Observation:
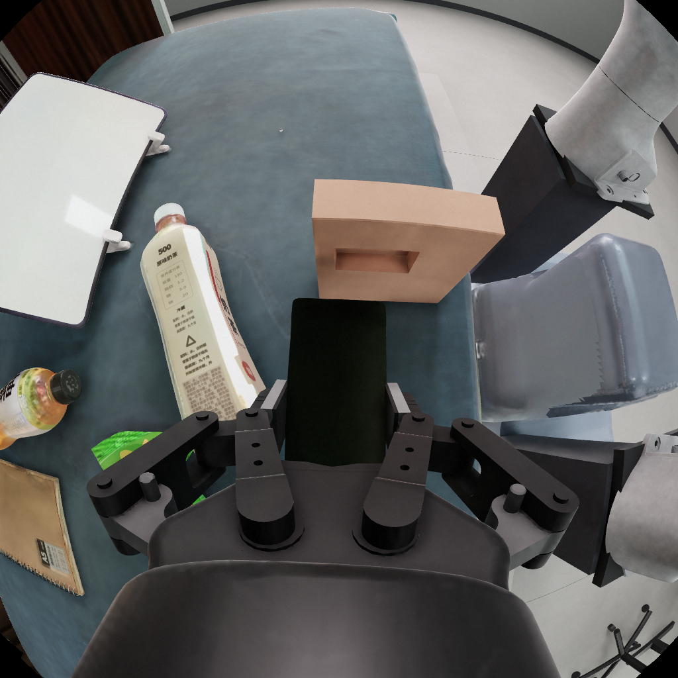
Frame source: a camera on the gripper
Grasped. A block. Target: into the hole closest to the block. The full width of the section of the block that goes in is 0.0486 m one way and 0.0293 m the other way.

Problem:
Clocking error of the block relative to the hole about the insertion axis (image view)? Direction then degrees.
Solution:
CW 3 deg
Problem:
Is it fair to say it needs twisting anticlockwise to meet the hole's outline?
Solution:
Yes
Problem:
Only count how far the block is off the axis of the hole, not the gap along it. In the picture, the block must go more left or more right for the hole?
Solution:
More right
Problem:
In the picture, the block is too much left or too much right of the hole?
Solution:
Too much left
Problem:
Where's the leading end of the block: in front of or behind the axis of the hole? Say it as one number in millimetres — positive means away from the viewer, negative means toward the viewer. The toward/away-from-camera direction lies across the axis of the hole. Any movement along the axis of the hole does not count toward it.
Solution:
-7.8
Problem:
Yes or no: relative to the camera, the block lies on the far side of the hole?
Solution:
No
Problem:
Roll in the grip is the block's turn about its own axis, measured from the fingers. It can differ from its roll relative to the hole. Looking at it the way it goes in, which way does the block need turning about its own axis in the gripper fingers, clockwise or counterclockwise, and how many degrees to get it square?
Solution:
5° counterclockwise
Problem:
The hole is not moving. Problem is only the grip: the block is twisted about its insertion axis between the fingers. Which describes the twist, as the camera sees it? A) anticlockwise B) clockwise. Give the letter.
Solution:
B
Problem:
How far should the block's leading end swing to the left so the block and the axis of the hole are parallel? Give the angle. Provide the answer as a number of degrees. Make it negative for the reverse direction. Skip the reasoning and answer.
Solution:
0
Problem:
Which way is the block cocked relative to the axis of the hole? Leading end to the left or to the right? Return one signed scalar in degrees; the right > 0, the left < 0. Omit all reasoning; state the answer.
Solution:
0
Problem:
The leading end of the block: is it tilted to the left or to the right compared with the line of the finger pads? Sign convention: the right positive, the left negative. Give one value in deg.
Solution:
0
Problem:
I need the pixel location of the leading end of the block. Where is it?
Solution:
(337, 308)
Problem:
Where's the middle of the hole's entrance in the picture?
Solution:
(374, 261)
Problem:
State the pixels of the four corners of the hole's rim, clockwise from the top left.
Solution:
(333, 247), (420, 251), (408, 273), (332, 270)
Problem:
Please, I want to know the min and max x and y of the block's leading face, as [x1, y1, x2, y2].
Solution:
[294, 296, 383, 317]
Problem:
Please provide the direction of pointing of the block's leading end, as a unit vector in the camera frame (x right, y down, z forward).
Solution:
[0.03, -0.97, 0.25]
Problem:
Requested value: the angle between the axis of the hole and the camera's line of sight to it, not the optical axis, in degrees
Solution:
64°
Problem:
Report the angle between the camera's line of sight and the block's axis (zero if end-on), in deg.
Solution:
70°
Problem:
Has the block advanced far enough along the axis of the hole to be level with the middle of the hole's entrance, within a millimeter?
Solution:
no
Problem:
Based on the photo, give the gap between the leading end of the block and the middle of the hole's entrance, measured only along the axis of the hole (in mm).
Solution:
32.8 mm
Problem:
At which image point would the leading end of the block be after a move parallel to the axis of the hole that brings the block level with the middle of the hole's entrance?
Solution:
(338, 255)
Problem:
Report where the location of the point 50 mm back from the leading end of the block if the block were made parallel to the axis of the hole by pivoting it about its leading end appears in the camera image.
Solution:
(336, 399)
